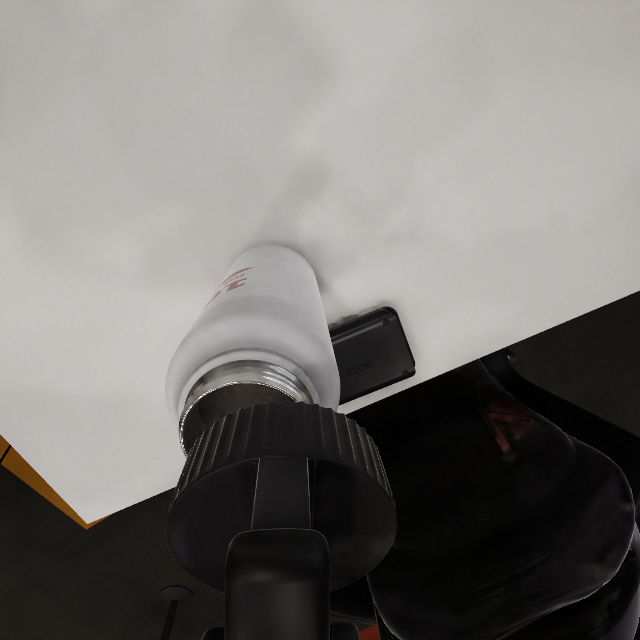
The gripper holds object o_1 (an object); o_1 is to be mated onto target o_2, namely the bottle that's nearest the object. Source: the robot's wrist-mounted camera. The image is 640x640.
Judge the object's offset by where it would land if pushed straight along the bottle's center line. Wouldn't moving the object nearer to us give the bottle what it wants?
No
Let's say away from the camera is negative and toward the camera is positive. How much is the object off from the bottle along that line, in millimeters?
+10 mm
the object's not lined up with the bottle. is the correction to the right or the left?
to the left
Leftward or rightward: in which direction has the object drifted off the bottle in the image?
Rightward
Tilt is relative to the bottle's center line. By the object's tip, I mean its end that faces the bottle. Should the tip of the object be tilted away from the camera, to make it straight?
Yes
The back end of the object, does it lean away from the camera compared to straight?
Yes
